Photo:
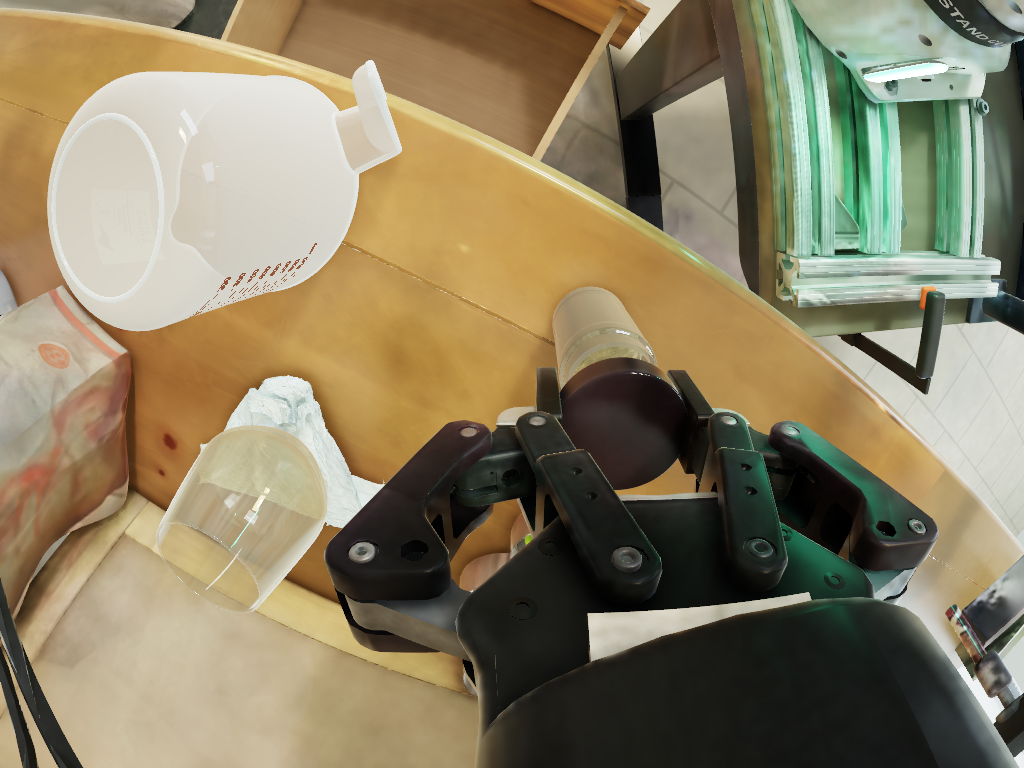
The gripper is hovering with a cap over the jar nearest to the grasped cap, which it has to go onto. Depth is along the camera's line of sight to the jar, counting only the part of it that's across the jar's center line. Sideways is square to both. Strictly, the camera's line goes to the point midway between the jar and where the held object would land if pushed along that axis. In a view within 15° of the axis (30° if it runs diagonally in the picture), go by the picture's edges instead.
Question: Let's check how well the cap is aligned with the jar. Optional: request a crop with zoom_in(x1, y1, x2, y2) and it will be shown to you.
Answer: zoom_in(480, 300, 680, 500)
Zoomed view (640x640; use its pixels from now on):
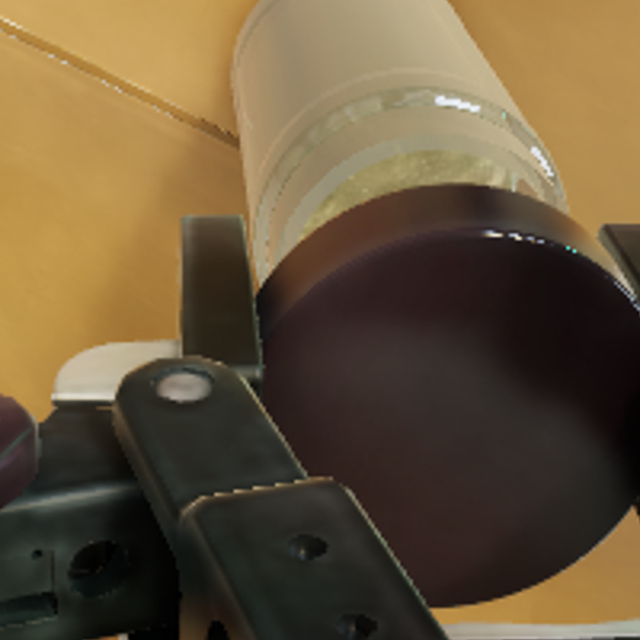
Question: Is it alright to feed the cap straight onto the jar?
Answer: No. Shift the cap 0.2 cm to the right and 0.3 cm away from the viewer. Then push it straight on.
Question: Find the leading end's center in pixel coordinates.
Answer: [439, 376]
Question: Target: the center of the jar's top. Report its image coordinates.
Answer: [428, 281]
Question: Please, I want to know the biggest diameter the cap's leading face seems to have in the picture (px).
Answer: 414 px
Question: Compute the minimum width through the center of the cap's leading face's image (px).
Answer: 357 px
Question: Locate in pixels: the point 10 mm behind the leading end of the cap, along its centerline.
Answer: [455, 425]
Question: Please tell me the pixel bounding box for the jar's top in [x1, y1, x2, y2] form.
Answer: [274, 136, 580, 415]
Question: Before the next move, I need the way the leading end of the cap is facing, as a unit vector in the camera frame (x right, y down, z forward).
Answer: [0.04, -0.42, 0.91]
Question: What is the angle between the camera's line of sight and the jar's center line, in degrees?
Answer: 27°
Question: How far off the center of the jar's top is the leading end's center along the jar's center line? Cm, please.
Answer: 2.7 cm
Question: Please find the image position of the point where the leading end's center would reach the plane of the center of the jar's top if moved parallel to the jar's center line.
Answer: [403, 268]
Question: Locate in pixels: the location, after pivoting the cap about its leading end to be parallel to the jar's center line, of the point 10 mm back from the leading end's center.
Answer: [455, 425]
